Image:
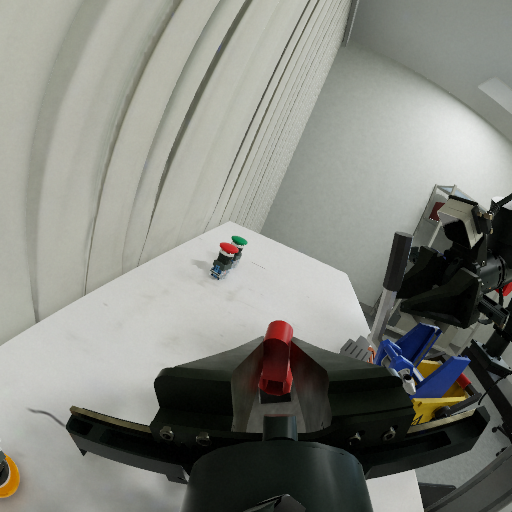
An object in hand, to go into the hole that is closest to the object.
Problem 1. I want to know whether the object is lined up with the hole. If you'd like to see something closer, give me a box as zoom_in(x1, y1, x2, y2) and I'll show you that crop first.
zoom_in(220, 310, 350, 440)
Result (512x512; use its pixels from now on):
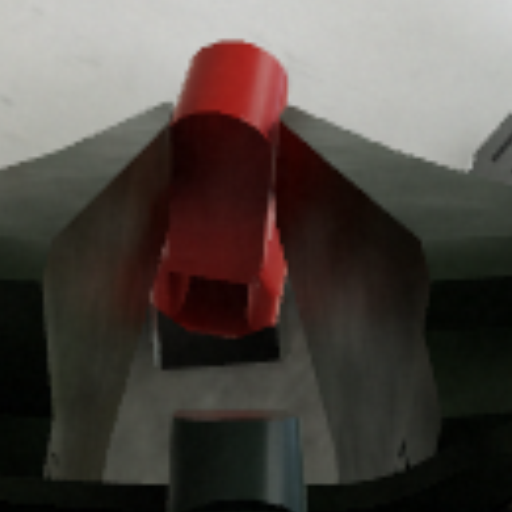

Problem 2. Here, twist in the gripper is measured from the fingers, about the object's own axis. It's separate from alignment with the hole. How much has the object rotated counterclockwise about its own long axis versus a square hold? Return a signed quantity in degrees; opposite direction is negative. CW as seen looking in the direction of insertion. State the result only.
-11.3

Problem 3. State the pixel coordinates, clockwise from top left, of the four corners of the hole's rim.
[149, 274], [281, 263], [291, 359], [154, 370]

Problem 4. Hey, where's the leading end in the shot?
[220, 303]

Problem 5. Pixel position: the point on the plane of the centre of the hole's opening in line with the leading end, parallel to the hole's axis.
[220, 306]

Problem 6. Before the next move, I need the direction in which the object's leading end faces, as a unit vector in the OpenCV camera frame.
[0.02, 0.89, 0.46]

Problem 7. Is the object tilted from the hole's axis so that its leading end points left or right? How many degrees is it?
Left, 1.8°

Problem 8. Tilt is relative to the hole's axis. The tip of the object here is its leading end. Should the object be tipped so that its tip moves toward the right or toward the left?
Its tip should move toward the right.

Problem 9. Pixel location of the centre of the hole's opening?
[219, 317]

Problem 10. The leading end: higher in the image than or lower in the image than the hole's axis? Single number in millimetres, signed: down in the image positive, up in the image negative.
-2.0

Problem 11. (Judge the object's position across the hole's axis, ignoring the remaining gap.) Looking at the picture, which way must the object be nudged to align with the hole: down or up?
Down

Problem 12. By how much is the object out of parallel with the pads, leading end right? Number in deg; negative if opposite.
-0.1

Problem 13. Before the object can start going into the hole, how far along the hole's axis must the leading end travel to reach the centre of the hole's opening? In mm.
Can't tell exactly when looking along the axis: roughly 0 to 13 mm. A look from the side would help.

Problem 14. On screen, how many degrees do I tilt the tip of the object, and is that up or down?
22.6°, up

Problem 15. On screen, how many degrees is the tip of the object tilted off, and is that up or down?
22.6°, down

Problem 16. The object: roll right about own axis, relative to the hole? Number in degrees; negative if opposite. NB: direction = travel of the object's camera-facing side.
-16.3

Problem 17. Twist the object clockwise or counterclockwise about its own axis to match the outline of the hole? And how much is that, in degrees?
Counterclockwise, 16.3°

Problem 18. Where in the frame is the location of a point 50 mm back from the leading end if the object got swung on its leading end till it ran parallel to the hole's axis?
[222, 231]
